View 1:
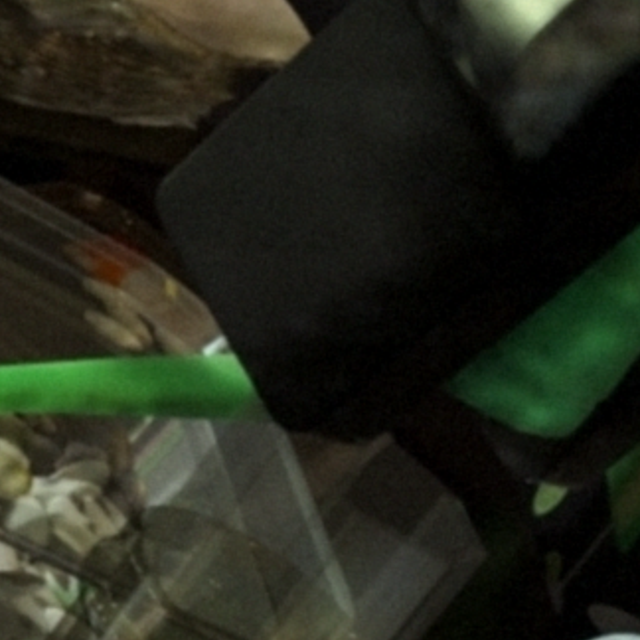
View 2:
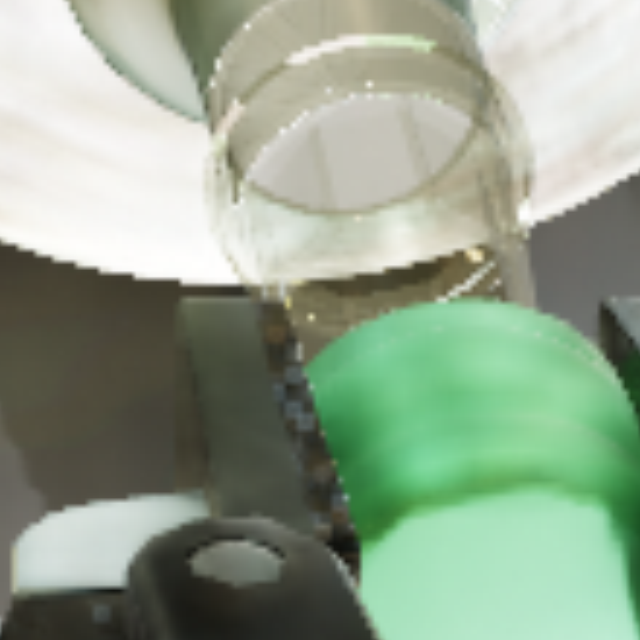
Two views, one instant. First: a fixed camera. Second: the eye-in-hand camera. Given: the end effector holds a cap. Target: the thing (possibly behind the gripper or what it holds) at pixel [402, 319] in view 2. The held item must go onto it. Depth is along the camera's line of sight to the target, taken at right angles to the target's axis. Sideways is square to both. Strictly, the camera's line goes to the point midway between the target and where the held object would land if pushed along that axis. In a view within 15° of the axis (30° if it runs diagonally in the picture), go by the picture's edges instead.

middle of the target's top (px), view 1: (371, 471)
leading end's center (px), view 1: (428, 322)
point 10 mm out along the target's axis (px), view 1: (454, 364)
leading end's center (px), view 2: (446, 448)
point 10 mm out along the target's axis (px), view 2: (424, 404)
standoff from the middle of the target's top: 11.3 mm
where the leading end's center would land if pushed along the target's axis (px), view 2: (421, 350)
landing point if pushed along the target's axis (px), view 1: (335, 443)
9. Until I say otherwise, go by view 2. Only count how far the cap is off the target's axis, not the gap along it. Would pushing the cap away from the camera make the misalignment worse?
Yes
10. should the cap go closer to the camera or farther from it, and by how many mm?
closer to the camera, 3.2 mm
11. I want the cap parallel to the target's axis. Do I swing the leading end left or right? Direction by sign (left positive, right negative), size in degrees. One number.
-1
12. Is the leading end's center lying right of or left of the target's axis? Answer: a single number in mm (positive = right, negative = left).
0.7
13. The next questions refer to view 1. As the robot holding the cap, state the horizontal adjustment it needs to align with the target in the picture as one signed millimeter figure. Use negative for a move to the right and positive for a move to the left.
-3.3 mm
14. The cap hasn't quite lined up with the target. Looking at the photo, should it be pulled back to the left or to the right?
It should be pulled back to the right.
